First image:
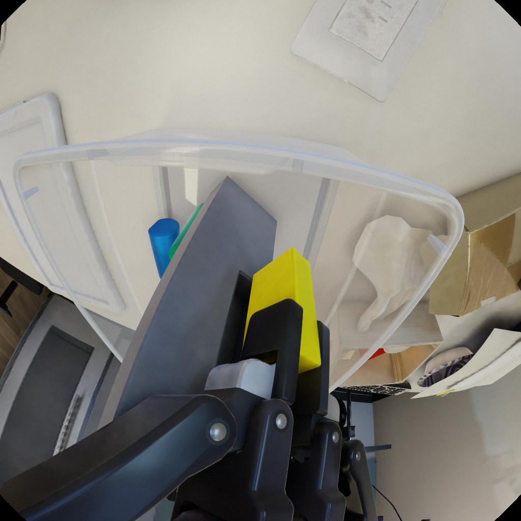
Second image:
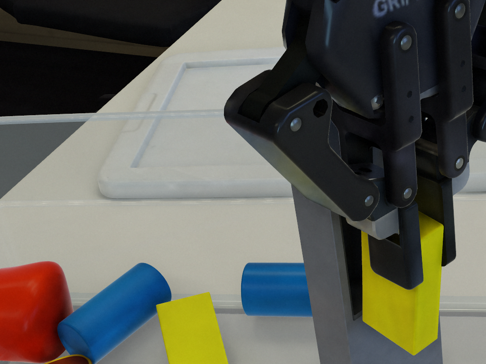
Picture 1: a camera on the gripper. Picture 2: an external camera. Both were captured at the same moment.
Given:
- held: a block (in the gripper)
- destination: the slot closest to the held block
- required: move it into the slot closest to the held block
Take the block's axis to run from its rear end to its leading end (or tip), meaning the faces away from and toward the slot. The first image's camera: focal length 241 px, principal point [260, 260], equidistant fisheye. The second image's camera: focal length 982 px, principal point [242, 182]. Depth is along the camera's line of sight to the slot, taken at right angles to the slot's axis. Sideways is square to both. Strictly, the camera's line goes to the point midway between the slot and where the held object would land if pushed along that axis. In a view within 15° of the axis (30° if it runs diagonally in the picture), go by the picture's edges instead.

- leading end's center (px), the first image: [257, 323]
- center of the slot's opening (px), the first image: [242, 329]
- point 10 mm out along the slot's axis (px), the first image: [256, 323]
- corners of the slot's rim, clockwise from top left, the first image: [239, 272], [263, 290], [247, 397], [212, 384]
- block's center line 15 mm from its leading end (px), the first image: [281, 310]
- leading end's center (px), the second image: [373, 259]
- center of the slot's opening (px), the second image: [362, 245]
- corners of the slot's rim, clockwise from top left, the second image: [337, 192], [372, 170], [385, 293], [353, 316]
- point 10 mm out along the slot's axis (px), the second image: [380, 255]
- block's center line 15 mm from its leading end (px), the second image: [401, 276]
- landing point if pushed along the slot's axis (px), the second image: [359, 251]
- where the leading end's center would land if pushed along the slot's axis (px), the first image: [246, 328]

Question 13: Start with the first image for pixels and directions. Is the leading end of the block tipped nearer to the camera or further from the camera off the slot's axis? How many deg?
4° nearer

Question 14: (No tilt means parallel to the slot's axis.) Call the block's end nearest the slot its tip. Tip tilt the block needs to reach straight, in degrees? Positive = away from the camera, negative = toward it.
+4°

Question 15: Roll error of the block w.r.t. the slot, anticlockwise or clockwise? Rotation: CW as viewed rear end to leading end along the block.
clockwise

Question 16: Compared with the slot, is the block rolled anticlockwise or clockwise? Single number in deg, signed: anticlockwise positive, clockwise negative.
-2

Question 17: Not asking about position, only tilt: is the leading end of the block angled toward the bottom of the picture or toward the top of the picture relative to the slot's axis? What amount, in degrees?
3° down

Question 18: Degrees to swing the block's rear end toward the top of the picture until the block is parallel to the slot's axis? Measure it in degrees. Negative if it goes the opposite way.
-3

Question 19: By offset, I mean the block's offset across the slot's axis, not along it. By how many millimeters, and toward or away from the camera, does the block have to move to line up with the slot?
3 mm toward the camera.

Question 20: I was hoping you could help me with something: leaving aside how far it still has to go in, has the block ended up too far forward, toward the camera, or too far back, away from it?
back

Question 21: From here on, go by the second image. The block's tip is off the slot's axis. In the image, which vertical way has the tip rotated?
Up

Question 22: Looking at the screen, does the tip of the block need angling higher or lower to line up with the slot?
Lower
